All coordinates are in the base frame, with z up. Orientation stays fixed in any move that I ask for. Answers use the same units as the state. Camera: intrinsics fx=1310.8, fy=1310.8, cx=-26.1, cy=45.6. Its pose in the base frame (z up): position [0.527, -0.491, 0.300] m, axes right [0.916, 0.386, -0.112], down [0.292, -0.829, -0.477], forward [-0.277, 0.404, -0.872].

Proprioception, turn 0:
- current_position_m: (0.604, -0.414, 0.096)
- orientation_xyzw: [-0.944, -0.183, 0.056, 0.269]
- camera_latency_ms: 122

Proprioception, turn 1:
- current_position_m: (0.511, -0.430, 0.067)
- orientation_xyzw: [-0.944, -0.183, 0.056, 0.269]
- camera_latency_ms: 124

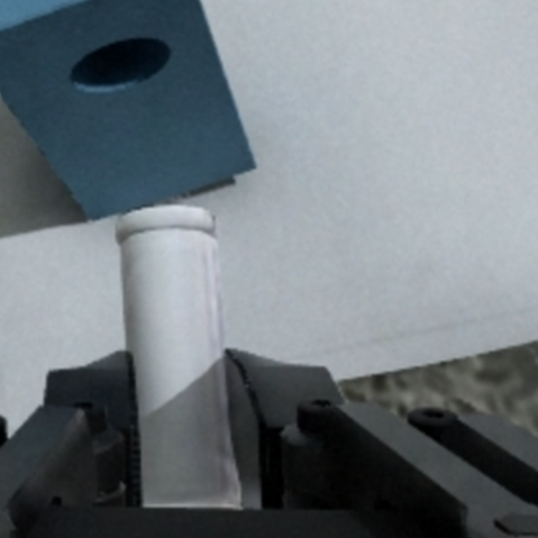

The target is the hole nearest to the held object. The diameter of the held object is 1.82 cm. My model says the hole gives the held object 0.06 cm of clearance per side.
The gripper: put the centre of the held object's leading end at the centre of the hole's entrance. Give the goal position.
(0.494, -0.406, 0.073)

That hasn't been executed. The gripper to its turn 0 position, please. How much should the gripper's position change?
(0.093, 0.016, 0.029)

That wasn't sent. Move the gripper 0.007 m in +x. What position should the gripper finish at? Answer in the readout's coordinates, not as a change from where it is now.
(0.518, -0.430, 0.067)
